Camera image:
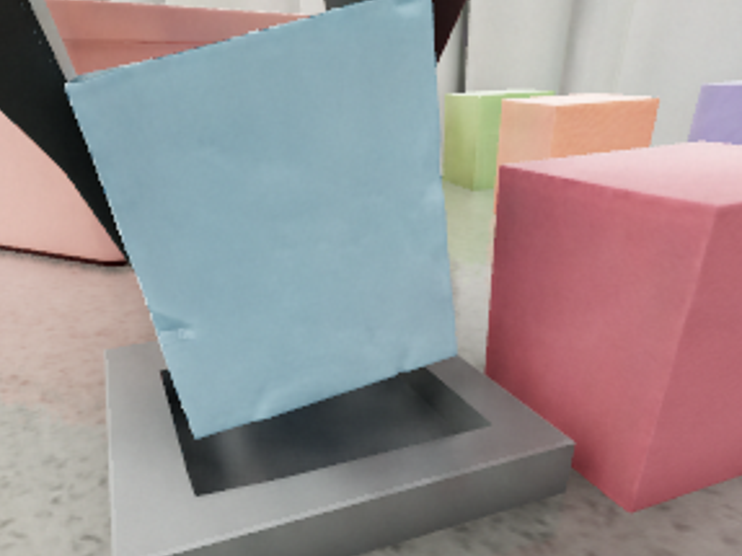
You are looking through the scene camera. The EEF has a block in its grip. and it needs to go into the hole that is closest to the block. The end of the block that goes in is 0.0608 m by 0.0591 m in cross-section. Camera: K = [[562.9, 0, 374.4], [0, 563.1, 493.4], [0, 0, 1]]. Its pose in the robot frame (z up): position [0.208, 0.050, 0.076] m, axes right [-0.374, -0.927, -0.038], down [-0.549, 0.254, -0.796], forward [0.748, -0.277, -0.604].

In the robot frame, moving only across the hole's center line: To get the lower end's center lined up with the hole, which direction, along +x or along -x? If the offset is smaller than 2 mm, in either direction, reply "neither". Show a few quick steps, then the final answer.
Move right ≈ 1.8 mm, along [-0.23, -0.97, 0.00]
Move to the far side ≈ -10.1 mm, along [0.97, -0.23, 0.00]
x: 1.8 × -0.23 + -10.1 × 0.97 = -10.2 mm
Final answer: -x
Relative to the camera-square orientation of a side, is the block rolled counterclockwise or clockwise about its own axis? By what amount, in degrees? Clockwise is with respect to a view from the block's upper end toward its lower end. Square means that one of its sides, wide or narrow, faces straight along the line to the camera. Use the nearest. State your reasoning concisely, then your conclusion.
Across its lower end, its midline runs from (177, 387) to (405, 317)
Square to the camera, that would run from (177, 379) to (411, 323)
So it's rolled about 9° counterclockwise
Final answer: counterclockwise, 9°
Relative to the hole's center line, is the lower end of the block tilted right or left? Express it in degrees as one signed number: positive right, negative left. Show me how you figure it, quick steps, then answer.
Lower end at (295, 350)
50 mm back along its center line: (234, 116)
If it were straight, that would be at (265, 112)
The difference has a component of 31.0 px left
At about 5.1 px/mm, that's 31.0 / 5.1 = 6.1 mm
Its upper end leans asin(6.1 / 50) = 7° that way, so its lower end points right
Final answer: 7
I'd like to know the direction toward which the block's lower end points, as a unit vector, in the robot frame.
[-0.02, -0.12, -0.99]
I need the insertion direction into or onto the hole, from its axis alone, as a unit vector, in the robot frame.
[0.00, 0.00, -1.00]
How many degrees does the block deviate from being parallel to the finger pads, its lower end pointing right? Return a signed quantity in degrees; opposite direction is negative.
1
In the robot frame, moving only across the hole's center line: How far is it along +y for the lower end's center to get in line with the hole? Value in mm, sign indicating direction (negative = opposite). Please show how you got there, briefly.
Move right ≈ 1.8 mm, along [-0.23, -0.97, 0.00]
Move to the far side ≈ -10.1 mm, along [0.97, -0.23, 0.00]
y: 1.8 × -0.97 + -10.1 × -0.23 = 0.6 mm
Final answer: 0.6
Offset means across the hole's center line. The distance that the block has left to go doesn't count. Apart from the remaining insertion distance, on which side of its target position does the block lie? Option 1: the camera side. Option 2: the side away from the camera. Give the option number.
2
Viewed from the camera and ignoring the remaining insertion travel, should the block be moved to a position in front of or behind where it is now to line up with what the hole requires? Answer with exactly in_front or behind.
in_front
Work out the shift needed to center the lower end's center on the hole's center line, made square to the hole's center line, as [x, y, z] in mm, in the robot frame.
[-10.3, 0.6, 0.0]
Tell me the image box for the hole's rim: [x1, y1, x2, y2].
[159, 329, 493, 502]
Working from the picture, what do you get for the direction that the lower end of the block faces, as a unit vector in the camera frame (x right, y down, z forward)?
[0.16, 0.77, 0.62]
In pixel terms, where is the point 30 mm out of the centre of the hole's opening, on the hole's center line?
(293, 268)
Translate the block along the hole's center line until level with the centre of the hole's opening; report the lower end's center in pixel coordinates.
(299, 378)
